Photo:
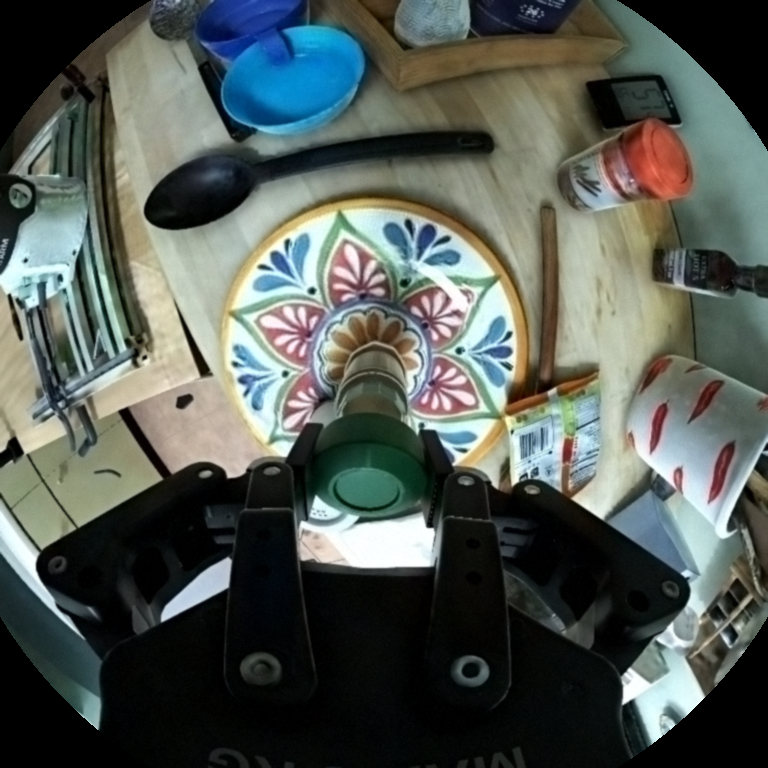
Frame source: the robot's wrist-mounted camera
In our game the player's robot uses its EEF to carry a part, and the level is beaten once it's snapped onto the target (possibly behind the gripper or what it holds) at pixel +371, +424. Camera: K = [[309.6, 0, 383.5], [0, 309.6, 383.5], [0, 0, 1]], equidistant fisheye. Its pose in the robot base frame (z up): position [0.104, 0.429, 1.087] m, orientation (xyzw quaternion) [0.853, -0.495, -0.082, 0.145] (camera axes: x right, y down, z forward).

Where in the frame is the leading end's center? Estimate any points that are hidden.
[369, 454]
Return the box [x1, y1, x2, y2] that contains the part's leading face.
[316, 412, 422, 487]
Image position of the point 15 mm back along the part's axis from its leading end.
[367, 484]
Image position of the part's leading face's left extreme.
[316, 449]
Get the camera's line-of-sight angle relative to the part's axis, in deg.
45°
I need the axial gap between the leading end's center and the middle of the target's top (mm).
35.5 mm
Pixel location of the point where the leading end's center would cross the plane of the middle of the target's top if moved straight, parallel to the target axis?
[372, 414]
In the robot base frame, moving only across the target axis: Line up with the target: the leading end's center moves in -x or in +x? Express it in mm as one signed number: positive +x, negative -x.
-4.9
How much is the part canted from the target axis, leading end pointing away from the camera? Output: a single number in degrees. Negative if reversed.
-13
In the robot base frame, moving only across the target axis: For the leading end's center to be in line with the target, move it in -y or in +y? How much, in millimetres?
-y, 2.1 mm
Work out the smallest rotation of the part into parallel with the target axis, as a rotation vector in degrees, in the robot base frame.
[-5, 12, 0]
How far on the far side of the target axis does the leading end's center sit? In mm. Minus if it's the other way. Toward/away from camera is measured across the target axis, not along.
-5.3
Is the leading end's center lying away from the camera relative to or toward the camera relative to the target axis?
Toward
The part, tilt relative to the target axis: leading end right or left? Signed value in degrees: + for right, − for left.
0
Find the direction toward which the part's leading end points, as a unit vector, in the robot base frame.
[0.21, 0.09, -0.97]
